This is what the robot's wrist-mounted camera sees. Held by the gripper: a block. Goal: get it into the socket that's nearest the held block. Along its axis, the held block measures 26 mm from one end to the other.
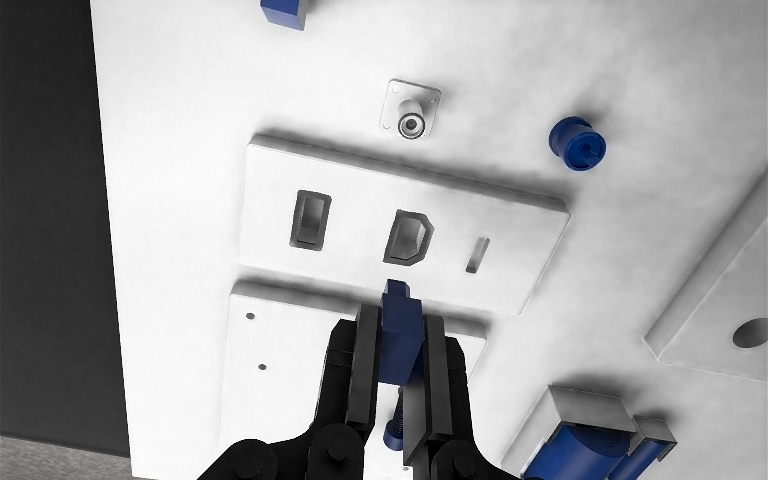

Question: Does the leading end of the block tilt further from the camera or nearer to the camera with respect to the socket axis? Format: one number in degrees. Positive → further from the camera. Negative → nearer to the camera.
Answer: -1.0
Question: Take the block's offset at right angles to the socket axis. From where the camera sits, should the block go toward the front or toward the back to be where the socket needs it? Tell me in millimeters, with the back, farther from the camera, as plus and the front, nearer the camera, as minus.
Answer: -6 mm
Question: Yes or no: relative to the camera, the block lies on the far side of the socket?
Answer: Yes
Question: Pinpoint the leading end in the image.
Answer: x=393, y=299
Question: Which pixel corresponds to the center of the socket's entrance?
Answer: x=409, y=240
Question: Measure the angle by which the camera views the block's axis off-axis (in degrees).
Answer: 40.5°
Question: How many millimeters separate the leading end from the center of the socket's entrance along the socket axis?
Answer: 26 mm
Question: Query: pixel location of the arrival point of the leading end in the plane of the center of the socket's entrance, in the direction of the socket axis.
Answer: x=392, y=254
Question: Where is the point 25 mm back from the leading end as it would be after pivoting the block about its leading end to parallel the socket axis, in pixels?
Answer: x=395, y=355
